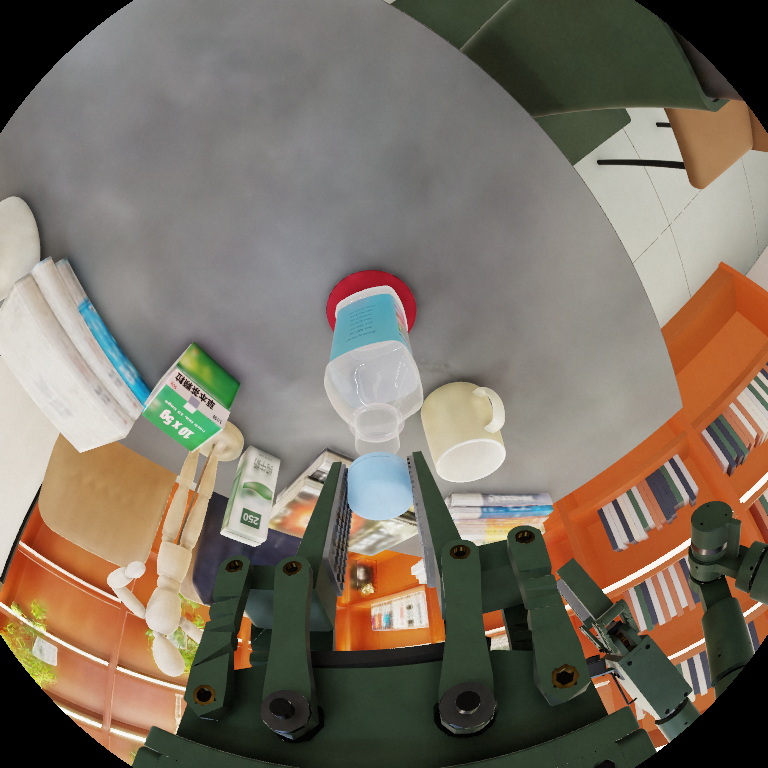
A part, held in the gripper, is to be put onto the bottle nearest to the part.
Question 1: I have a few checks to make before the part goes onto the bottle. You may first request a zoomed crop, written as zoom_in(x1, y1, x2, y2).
zoom_in(280, 320, 480, 520)
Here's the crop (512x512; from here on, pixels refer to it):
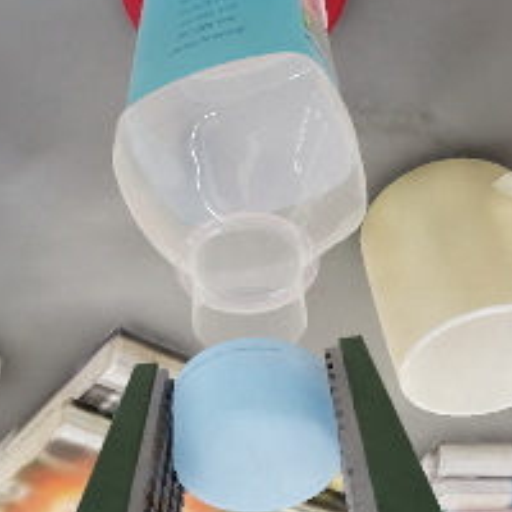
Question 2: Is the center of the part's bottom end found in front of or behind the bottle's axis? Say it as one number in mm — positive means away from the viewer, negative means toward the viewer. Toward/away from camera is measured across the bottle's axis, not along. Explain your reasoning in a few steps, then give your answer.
Leading end at (253, 394), bottle at (247, 268)
Gap along the axis ≈ 38.0 mm
Pushed straight on, it lands at (246, 257)
Its miss has a component of 10.8 px toward the viewer
Scale that way ≈ 2.99 px/mm
Offset = 10.8 / 2.99 = 3.6 mm
Final answer: -3.6
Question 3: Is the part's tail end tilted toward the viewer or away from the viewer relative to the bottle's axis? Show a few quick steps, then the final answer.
Leading end at (253, 394)
10 mm back along its center line: (255, 431)
If it were straight, that would be at (255, 436)
The difference has a component of 4.3 px toward the viewer
At about 2.72 px/mm, that's 4.3 / 2.72 = 1.6 mm
Its tail end leans asin(1.6 / 10) = 9° that way, so its leading end points away from the viewer
Final answer: Toward
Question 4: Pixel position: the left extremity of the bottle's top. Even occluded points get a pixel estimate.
(174, 271)
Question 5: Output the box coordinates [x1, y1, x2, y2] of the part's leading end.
[173, 335, 331, 444]
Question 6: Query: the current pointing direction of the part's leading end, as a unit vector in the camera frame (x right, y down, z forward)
[-0.06, -0.50, 0.86]
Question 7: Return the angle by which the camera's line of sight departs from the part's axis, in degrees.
46 degrees
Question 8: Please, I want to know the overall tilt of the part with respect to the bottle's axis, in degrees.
9 degrees
